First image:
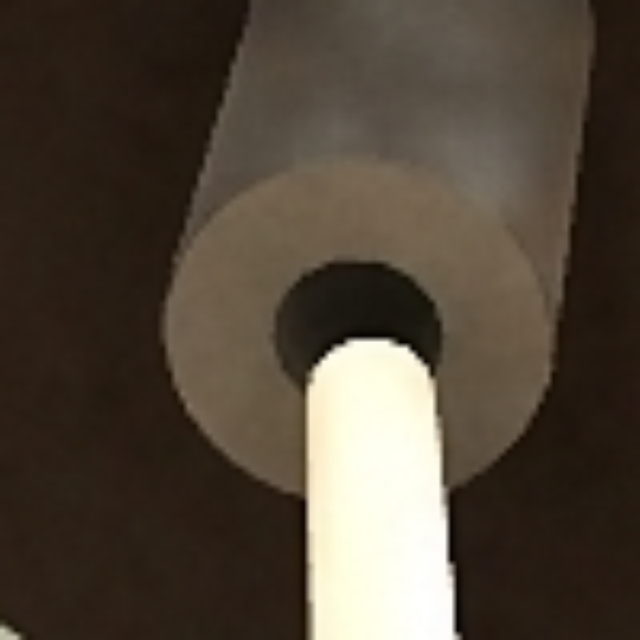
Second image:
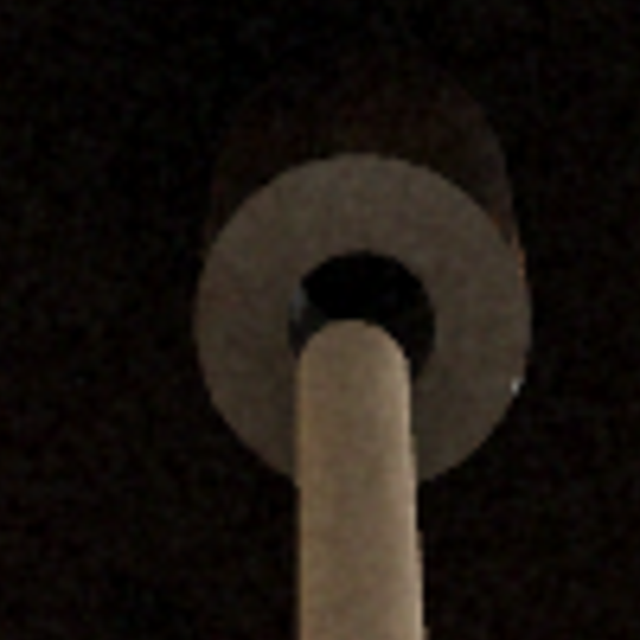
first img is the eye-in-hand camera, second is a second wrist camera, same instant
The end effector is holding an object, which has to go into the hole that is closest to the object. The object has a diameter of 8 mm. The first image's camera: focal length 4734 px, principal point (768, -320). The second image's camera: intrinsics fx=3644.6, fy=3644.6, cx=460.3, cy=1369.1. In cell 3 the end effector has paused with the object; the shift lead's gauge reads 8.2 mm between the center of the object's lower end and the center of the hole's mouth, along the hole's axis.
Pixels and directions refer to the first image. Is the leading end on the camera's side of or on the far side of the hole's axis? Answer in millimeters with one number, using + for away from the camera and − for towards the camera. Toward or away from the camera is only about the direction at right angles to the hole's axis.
-0.4

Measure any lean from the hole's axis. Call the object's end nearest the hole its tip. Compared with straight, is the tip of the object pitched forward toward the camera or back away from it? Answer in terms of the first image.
The tip is pitched back away from the camera.

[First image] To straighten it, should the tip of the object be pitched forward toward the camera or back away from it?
The tip should be pitched forward toward the camera.

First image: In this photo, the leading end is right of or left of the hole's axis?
right

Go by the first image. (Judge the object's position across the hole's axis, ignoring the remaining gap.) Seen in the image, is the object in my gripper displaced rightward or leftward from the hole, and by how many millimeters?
Rightward, 1.5 mm

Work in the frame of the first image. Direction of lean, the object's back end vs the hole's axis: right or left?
right

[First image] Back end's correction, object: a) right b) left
b
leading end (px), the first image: (370, 396)
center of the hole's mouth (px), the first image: (358, 336)
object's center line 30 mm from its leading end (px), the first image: (382, 609)
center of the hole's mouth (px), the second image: (361, 327)
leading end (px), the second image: (351, 372)
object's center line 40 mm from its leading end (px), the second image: (360, 612)
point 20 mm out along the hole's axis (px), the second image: (361, 393)
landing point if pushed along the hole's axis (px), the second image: (352, 346)
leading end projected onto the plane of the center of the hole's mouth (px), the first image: (382, 336)
